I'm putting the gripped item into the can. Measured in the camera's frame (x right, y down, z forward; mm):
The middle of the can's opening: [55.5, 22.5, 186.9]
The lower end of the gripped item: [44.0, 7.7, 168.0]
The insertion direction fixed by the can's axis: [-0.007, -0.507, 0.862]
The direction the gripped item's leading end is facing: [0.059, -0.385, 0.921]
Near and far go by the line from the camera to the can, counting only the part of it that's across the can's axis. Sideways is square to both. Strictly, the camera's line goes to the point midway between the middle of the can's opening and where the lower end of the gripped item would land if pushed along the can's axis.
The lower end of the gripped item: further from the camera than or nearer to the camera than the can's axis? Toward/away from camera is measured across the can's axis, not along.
Nearer
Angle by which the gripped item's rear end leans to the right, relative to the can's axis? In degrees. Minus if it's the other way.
0
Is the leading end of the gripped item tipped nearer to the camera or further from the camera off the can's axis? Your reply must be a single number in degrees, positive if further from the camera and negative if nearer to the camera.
9
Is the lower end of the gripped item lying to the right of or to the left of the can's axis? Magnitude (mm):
0 mm
